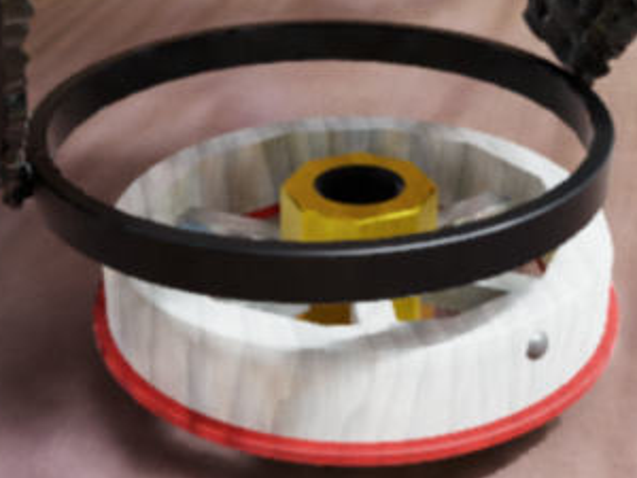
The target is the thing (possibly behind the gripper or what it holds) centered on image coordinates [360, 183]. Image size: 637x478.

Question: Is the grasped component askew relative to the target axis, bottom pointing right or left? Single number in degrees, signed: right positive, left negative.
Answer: 0
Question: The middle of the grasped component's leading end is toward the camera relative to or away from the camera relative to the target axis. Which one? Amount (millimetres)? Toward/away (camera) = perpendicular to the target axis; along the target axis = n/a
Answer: Toward, 2 mm
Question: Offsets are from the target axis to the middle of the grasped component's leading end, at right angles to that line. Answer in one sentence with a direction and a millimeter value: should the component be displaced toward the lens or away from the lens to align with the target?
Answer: It should be displaced 2 mm away from the lens.
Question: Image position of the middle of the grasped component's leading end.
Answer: x=323, y=153
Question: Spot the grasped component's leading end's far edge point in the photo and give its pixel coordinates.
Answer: x=326, y=55
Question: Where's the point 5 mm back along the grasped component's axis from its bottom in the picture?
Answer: x=323, y=116
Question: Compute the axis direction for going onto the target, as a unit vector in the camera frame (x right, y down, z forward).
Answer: [-0.02, 0.93, 0.38]
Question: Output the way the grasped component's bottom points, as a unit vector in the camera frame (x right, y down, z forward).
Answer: [-0.01, 0.93, 0.37]
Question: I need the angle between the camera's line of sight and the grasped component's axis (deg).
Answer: 65°
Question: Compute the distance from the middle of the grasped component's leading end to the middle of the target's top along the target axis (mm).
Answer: 5 mm
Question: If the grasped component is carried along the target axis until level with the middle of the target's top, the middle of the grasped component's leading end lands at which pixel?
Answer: x=323, y=190
